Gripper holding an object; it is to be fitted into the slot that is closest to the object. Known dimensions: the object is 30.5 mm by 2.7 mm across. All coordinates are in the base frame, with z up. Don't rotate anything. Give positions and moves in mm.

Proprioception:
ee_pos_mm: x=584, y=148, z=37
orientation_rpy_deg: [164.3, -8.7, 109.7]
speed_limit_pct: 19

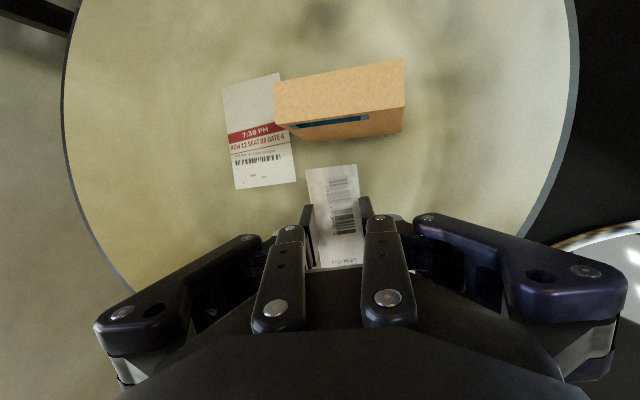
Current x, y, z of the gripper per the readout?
x=584, y=148, z=37

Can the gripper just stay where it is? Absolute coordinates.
x=584, y=148, z=37
